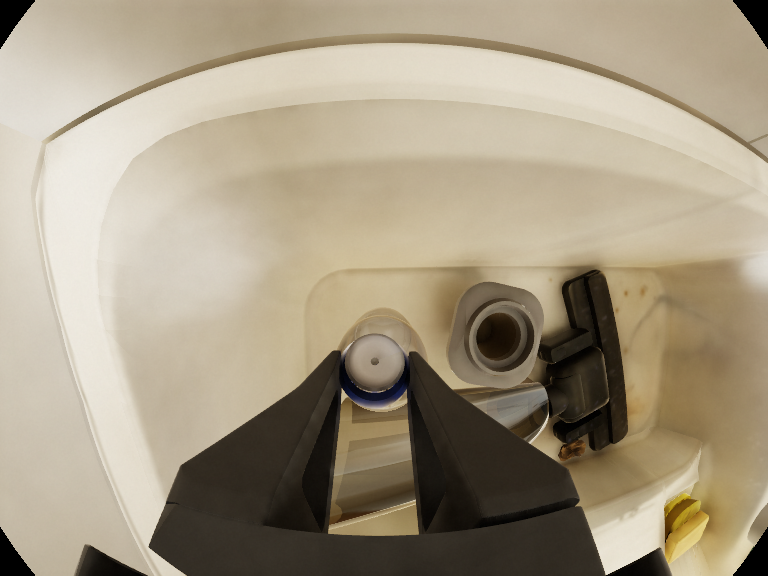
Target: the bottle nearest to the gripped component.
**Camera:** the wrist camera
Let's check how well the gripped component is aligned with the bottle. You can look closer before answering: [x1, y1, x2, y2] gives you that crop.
[300, 290, 460, 450]
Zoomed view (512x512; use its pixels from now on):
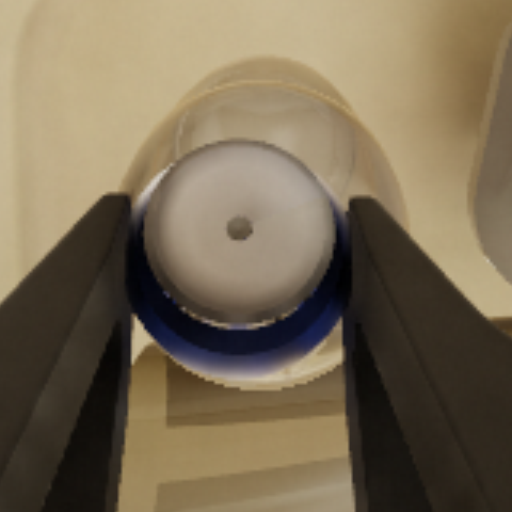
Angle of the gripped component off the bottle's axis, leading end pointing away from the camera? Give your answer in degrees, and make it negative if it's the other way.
23
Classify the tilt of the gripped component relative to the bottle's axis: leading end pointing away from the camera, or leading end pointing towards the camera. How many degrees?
away, 23°
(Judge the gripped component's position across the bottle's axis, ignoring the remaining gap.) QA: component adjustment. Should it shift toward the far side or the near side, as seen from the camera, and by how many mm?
Far side, 10.9 mm
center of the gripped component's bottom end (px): (238, 274)
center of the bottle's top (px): (256, 321)
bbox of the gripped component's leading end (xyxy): [132, 172, 344, 379]
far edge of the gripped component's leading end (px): (229, 379)
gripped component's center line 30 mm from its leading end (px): (239, 228)
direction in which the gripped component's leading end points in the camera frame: [-0.03, 0.42, 0.91]
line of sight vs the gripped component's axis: 8°
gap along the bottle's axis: 15.8 mm
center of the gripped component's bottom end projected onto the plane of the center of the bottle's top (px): (242, 245)
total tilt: 23°
